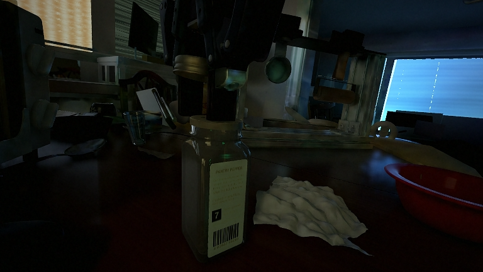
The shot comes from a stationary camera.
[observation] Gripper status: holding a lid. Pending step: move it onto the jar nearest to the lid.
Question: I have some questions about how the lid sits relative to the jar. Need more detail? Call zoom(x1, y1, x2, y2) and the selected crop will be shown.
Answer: zoom(110, 20, 270, 180)
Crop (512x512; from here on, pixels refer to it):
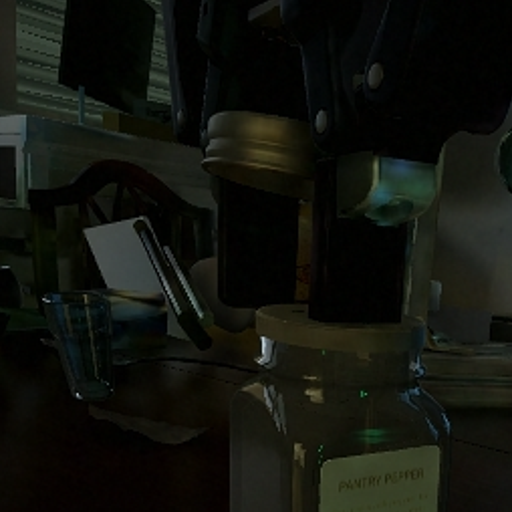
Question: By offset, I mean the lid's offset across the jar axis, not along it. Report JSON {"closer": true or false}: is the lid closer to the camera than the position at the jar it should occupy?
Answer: {"closer": false}
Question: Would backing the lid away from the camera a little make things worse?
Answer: Yes
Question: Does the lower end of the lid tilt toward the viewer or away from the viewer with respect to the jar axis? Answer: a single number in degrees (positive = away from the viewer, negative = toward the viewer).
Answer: -4
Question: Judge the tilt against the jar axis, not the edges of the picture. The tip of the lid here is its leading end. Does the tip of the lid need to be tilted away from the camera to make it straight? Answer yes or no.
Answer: yes
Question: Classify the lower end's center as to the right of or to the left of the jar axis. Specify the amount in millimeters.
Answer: 12.8 mm left
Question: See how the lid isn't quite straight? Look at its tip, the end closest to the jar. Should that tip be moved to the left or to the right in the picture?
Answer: Right
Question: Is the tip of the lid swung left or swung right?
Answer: It's swung left.
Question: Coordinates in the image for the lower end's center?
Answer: [297, 190]
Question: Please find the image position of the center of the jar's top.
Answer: [341, 314]
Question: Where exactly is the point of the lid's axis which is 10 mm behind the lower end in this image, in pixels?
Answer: [303, 148]
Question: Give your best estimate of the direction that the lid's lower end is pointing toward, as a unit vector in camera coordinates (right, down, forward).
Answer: [-0.18, 0.98, 0.11]
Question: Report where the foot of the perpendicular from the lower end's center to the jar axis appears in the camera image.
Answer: [351, 193]
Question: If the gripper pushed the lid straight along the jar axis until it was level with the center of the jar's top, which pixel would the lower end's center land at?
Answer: [289, 304]
